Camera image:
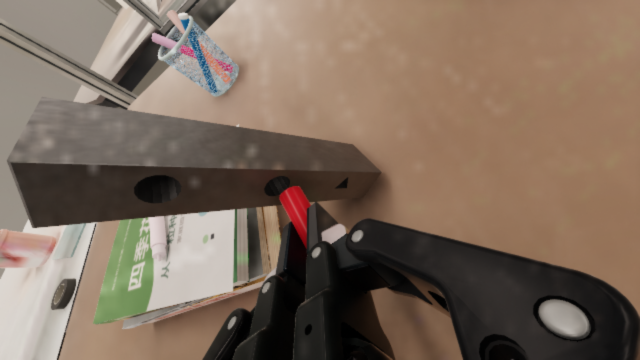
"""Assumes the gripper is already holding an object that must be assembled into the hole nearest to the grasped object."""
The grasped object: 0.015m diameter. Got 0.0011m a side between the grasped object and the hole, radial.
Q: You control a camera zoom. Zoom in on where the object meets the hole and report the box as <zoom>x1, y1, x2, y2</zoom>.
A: <zoom>220, 150, 320, 250</zoom>
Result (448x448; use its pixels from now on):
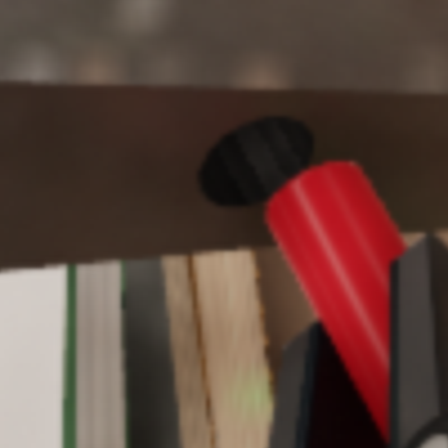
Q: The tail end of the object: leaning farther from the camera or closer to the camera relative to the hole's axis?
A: farther
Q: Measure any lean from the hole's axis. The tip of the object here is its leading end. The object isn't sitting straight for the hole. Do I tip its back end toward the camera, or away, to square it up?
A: Toward
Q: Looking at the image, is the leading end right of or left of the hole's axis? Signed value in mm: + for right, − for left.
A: 4.6
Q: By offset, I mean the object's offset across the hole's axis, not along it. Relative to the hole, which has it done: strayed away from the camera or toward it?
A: away
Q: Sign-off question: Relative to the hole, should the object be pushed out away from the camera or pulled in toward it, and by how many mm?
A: In toward the camera, 3.2 mm
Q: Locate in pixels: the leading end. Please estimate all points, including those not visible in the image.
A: x=311, y=189
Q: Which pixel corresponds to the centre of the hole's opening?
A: x=257, y=163
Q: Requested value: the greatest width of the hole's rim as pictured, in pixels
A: 125
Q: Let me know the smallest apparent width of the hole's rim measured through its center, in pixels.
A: 78
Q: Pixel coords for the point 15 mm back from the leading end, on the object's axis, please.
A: x=360, y=277
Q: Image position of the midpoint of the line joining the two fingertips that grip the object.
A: x=409, y=336
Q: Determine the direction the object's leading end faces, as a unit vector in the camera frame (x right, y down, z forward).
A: [-0.50, -0.77, 0.40]
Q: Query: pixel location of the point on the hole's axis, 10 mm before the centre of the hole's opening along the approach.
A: x=285, y=212
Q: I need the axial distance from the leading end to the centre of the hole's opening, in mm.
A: 6.5
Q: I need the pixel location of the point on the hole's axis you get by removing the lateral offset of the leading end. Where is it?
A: x=275, y=194
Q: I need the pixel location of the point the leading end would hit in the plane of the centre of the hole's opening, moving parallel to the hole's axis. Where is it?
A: x=292, y=159
